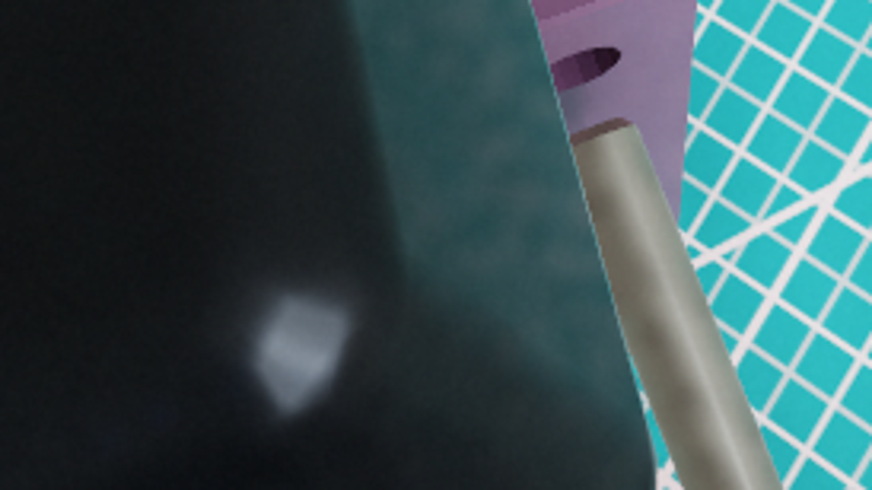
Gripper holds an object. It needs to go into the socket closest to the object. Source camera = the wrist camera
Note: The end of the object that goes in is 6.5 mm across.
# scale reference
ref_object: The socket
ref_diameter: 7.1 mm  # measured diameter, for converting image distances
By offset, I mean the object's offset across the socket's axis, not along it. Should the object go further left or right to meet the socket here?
right
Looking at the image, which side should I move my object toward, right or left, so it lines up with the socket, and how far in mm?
Right, 0.6 mm
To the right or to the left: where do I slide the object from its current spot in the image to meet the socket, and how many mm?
To the right, 0.6 mm
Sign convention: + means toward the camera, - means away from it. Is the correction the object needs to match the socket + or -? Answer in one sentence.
The correction is +.
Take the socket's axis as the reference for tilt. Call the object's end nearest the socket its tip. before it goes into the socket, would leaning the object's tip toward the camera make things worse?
yes
